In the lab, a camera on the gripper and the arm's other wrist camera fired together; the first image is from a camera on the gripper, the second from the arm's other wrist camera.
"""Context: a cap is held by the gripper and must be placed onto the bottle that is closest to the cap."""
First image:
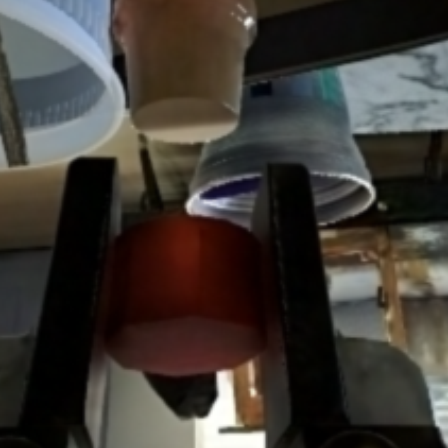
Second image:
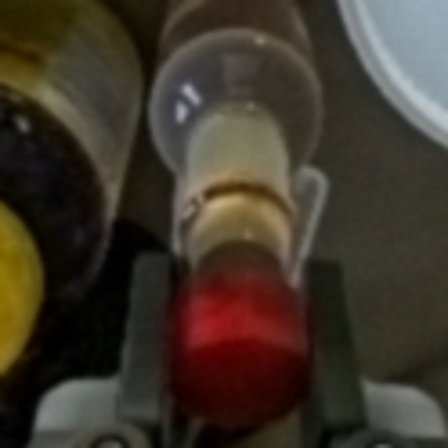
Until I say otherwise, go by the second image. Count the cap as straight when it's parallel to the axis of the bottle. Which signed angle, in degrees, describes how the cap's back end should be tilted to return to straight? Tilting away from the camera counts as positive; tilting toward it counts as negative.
-13°

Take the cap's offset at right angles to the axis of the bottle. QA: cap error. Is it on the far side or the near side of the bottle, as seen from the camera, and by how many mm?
Near side, 4.7 mm

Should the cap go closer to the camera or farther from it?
Farther

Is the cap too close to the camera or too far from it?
Too close
